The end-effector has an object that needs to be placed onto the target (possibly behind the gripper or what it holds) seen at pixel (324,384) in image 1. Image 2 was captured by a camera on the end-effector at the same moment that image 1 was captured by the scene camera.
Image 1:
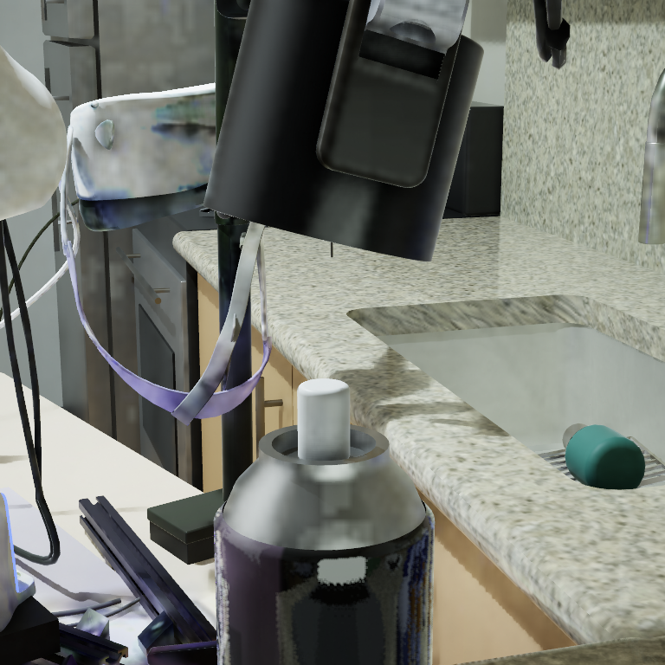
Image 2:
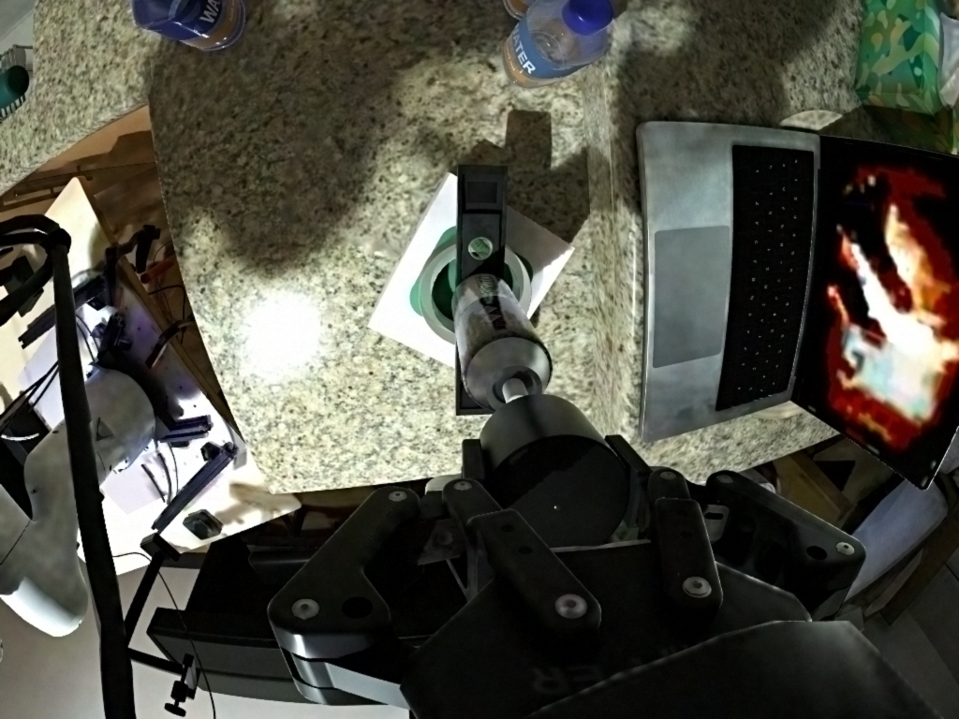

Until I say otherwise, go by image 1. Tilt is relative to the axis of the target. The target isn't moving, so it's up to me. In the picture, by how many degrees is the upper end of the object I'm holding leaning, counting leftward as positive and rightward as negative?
-14°

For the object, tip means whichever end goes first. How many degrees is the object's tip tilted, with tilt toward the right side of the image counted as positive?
-14°

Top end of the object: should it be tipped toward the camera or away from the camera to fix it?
toward

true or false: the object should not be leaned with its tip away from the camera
false

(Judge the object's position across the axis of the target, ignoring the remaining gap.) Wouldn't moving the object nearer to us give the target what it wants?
No

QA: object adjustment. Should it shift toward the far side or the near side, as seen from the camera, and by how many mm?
Far side, 1 mm

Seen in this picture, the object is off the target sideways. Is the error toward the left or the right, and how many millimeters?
Toward the left, 1 mm

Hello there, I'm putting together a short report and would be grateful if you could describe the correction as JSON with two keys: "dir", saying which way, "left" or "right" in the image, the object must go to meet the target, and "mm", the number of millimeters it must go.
{"dir": "right", "mm": 1}
